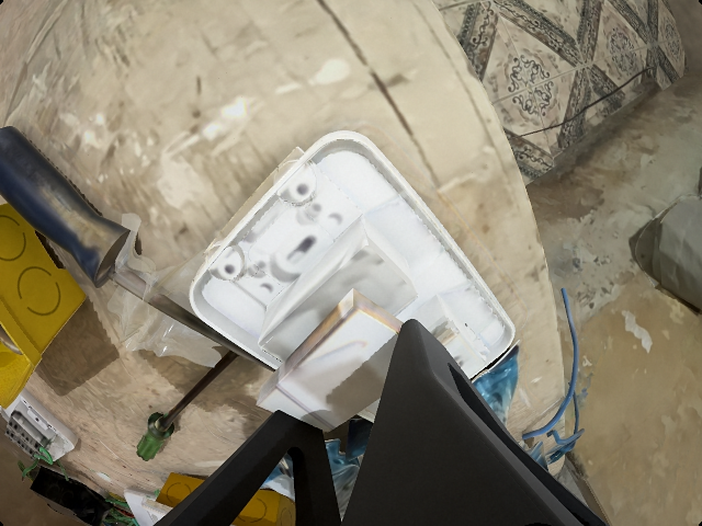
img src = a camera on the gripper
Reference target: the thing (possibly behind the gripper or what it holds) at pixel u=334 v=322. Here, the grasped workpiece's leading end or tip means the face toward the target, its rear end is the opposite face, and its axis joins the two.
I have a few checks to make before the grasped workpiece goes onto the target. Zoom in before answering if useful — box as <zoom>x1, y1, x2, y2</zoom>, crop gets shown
<zoom>180, 170, 460, 450</zoom>
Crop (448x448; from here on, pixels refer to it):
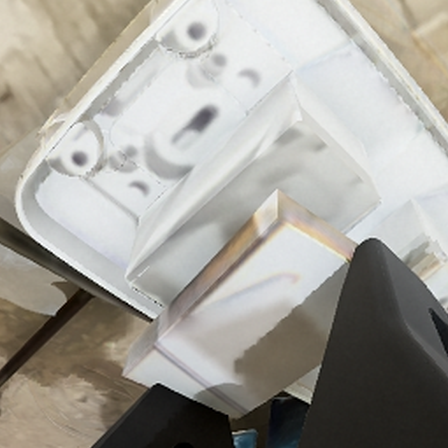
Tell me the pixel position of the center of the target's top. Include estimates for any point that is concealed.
(247, 244)
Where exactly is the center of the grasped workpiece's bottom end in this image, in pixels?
(255, 317)
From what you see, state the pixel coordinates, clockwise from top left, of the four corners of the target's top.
(119, 280), (300, 116), (385, 201), (209, 337)
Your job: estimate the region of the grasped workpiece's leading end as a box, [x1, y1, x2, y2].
[127, 188, 404, 400]
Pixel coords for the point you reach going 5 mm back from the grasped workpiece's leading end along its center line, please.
(255, 337)
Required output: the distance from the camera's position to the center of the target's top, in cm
8.7 cm
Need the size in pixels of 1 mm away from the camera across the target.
4.4
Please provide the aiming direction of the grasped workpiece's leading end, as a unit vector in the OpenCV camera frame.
[-0.01, -0.44, 0.90]
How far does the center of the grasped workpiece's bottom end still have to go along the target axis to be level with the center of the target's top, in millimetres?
9 mm
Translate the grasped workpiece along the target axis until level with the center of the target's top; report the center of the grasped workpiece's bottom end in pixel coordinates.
(252, 284)
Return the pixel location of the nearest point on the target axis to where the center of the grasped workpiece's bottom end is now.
(251, 276)
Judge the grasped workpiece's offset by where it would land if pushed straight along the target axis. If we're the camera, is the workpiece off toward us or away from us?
away from us
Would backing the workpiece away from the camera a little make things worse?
Yes
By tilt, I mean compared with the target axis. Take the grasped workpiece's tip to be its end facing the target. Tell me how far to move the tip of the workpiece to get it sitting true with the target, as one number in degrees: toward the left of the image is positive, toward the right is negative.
6°
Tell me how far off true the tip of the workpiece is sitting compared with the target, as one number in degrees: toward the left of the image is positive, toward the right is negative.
-6°
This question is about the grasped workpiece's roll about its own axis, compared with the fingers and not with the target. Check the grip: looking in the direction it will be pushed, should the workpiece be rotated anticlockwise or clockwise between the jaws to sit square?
It should be rotated clockwise between the jaws.
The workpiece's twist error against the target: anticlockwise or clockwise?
The twist error is anticlockwise.
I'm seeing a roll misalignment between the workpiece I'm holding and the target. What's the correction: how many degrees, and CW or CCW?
8° CW
